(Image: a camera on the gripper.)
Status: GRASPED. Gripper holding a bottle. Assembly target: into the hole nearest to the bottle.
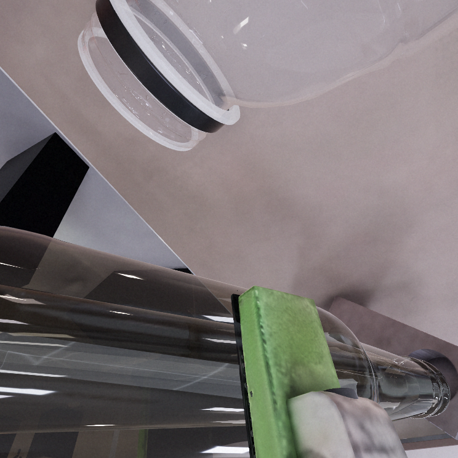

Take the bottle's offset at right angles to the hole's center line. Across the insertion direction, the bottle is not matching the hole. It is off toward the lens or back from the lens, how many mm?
Toward the lens, 3.4 mm.
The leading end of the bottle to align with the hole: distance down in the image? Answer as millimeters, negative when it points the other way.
-6.5
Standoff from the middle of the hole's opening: 10.3 mm
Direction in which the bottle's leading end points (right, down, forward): [0.81, 0.30, 0.50]
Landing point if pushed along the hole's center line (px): (432, 391)
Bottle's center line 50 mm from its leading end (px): (365, 382)
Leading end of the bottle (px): (422, 387)
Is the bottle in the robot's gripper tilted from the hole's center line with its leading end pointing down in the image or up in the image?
Up
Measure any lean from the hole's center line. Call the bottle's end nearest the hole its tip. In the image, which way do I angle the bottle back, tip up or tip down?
Tip down
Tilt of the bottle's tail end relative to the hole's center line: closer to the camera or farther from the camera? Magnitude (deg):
Closer, 2.5°
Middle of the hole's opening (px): (428, 375)
